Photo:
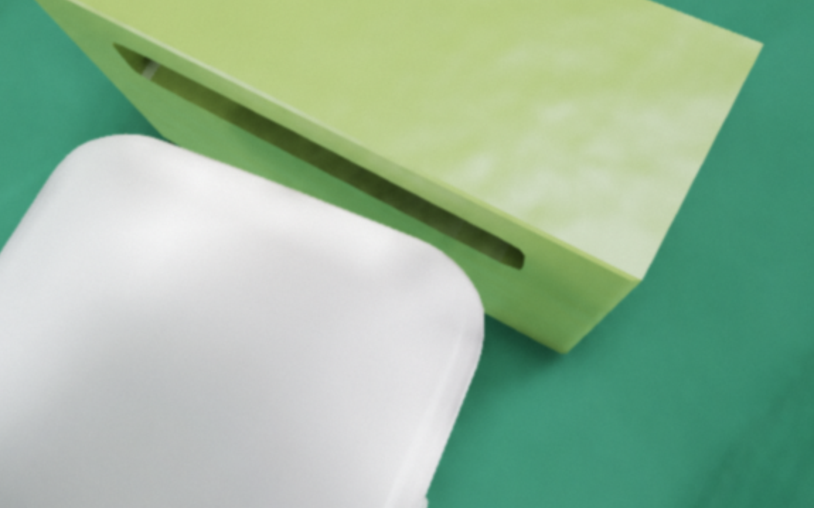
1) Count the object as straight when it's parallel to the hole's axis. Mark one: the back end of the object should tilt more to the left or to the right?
left

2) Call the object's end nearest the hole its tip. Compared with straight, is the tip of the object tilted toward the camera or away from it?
The tip is tilted 12° away from the camera.

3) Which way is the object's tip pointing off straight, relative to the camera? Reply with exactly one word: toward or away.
away

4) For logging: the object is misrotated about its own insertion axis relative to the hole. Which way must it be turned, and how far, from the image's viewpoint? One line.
clockwise 2 degrees

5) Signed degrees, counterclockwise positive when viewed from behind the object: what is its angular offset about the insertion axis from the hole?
+2

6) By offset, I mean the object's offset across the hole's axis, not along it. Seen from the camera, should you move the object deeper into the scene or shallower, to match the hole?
Deeper

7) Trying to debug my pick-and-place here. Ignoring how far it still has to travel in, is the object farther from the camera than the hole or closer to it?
Closer

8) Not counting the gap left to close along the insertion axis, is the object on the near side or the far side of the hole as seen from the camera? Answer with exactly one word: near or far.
near

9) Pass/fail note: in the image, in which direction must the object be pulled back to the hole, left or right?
Left
